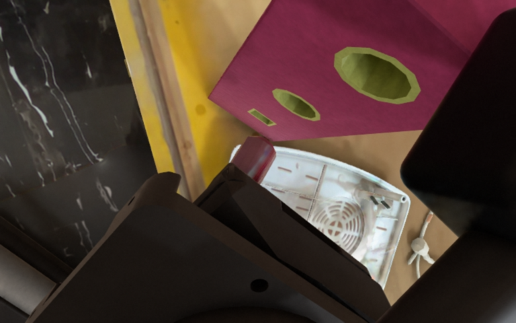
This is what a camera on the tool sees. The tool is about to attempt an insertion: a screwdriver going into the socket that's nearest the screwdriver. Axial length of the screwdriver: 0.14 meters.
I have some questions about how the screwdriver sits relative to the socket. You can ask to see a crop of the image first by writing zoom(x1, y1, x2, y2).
zoom(220, 80, 350, 210)
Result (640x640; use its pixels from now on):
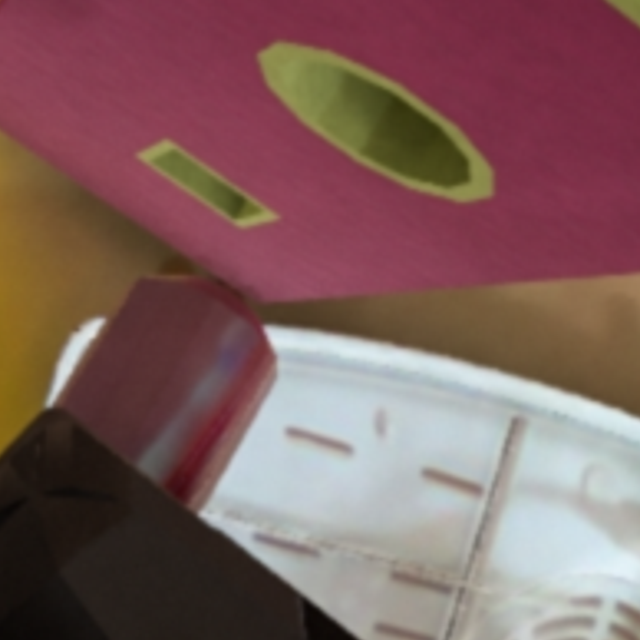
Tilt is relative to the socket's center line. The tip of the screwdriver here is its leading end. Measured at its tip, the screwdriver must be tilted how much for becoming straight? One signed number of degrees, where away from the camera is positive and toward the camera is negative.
-16°
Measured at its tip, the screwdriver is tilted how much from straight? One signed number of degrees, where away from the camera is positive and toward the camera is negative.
+16°
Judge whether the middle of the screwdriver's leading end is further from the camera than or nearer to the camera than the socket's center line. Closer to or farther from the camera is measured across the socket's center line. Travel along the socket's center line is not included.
further
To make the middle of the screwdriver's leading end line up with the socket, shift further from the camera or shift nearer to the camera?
nearer
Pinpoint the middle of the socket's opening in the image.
(374, 125)
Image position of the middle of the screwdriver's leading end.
(216, 307)
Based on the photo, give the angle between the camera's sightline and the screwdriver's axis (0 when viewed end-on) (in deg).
65°
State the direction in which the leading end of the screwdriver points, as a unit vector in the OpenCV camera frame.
[0.47, -0.80, 0.37]
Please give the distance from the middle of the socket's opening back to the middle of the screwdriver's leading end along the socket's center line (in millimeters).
27 mm
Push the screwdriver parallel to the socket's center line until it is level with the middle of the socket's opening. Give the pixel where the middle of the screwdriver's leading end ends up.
(332, 116)
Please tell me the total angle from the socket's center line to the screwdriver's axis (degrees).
16°
